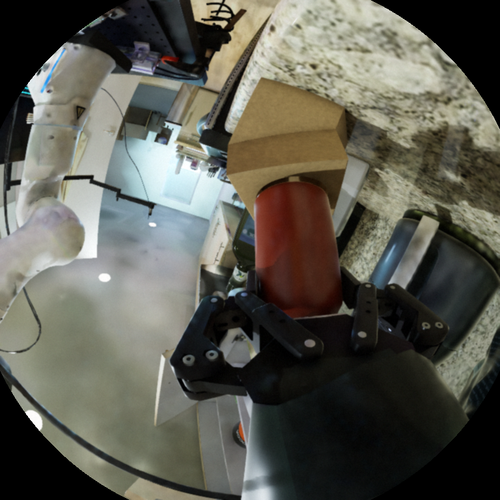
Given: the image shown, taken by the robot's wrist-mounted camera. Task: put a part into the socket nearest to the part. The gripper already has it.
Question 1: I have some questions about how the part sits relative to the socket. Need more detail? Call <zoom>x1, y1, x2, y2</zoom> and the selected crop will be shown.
<zoom>140, 100, 410, 370</zoom>
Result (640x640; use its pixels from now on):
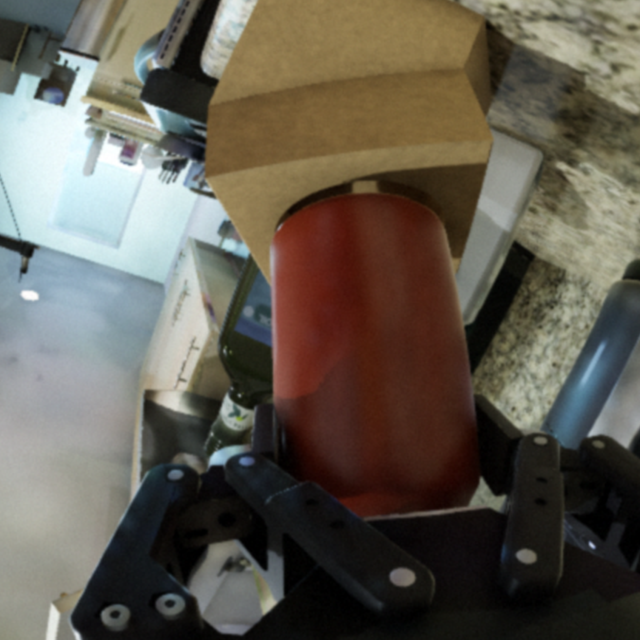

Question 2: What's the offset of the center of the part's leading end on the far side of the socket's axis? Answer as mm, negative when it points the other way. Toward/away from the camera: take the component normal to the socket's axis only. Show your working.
Leading end at (357, 240), socket at (360, 233)
Gap along the axis ≈ 5.7 mm
Pushed straight in, it lands at (356, 228)
Its miss has a component of 5.5 px towards the camera
Scale that way ≈ 1.22 px/mm
Offset = 5.5 / 1.22 = 4.5 mm
So: -4.5

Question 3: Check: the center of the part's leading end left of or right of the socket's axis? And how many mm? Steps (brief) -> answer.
Leading end at (357, 240), socket at (360, 233)
Gap along the axis ≈ 5.7 mm
Pushed straight in, it lands at (356, 228)
Its miss has a component of 3.8 px left
Scale that way ≈ 2.37 px/mm
Offset = 3.8 / 2.37 = 1.6 mm
So: Left, 1.6 mm

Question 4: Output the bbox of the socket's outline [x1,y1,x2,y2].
[274, 180, 444, 271]

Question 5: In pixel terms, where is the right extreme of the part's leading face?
(439, 231)

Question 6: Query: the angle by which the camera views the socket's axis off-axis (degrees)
59 degrees

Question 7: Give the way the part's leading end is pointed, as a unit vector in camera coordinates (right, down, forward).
[-0.02, -0.96, 0.29]

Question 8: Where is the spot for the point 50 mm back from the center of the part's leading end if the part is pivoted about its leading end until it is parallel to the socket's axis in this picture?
(371, 358)

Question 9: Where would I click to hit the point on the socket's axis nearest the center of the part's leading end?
(362, 244)
